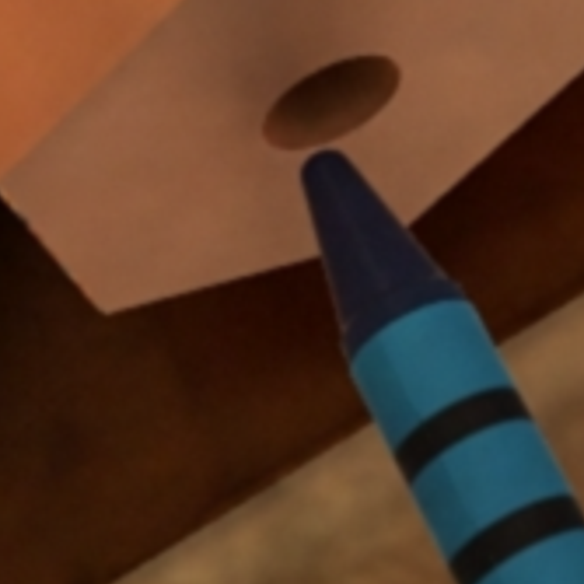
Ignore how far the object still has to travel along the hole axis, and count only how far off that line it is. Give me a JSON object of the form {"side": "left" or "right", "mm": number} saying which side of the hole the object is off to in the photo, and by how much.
{"side": "left", "mm": 2.2}
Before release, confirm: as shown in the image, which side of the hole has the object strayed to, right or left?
Left
